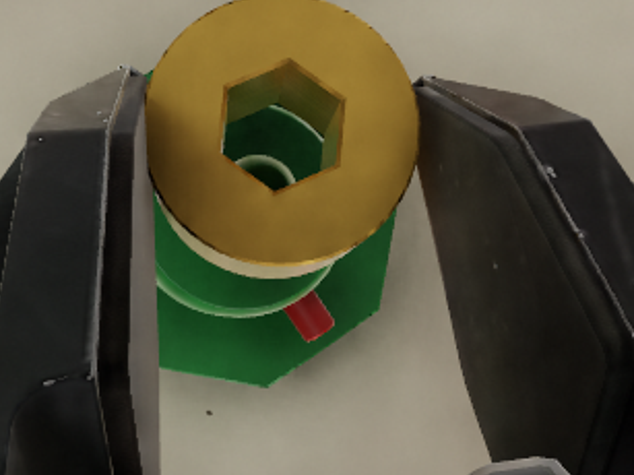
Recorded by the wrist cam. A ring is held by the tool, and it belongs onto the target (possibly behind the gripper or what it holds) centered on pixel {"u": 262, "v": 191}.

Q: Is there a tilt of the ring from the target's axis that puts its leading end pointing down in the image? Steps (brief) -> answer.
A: Leading end at (271, 158)
10 mm back along its center line: (277, 140)
If it were straight, that would be at (287, 144)
The difference has a component of 4.3 px up in the image
At about 10.04 px/mm, that's 4.3 / 10.04 = 0.4 mm
Its tail end leans asin(0.4 / 10) = 2° that way, so its leading end points down in the image
Answer: yes
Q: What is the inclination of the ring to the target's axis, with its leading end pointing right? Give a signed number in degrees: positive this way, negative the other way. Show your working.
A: Leading end at (271, 158)
10 mm back along its center line: (277, 140)
If it were straight, that would be at (287, 144)
The difference has a component of 10.0 px left
At about 10.04 px/mm, that's 10.0 / 10.04 = 1.0 mm
Its tail end leans asin(1.0 / 10) = 6° that way, so its leading end points right
Answer: 6
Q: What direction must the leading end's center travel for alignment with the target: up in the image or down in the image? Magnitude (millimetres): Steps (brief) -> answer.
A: Leading end at (271, 158), target at (262, 191)
Gap along the axis ≈ 2.4 mm
Pushed straight on, it lands at (268, 161)
Its miss has a component of 30.4 px up in the image
Scale that way ≈ 9.04 px/mm
Offset = 30.4 / 9.04 = 3.4 mm
Answer: down, 3.4 mm
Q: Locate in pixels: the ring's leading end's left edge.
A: (150, 159)
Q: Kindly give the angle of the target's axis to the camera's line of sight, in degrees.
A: 10 deg
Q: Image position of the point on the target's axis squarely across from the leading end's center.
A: (265, 189)
